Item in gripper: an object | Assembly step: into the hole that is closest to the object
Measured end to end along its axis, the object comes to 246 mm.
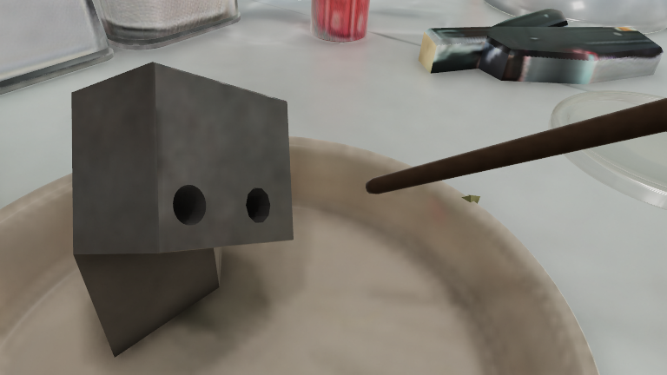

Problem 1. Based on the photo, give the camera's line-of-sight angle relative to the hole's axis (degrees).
47°

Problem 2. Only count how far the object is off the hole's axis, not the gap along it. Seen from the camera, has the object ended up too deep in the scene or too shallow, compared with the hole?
Too deep

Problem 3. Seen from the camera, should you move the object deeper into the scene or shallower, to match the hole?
Shallower

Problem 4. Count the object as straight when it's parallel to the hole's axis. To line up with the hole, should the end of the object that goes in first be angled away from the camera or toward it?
toward

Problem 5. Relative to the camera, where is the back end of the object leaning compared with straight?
Toward the camera

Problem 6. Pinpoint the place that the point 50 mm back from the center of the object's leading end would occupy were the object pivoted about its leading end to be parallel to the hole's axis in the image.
[606, 164]

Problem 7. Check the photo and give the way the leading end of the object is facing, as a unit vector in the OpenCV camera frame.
[-0.78, 0.20, 0.59]

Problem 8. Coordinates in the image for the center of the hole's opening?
[258, 205]

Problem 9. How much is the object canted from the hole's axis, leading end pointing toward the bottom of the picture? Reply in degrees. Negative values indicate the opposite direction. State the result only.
7

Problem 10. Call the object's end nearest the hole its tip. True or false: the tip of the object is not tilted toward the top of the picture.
True

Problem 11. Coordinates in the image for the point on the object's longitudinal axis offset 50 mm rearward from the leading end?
[599, 131]

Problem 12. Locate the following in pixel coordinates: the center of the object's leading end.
[369, 187]

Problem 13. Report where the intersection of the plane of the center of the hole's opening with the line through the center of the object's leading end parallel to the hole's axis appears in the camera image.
[268, 197]

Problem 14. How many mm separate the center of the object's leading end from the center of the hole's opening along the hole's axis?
32.5 mm

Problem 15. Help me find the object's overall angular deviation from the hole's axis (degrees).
8°
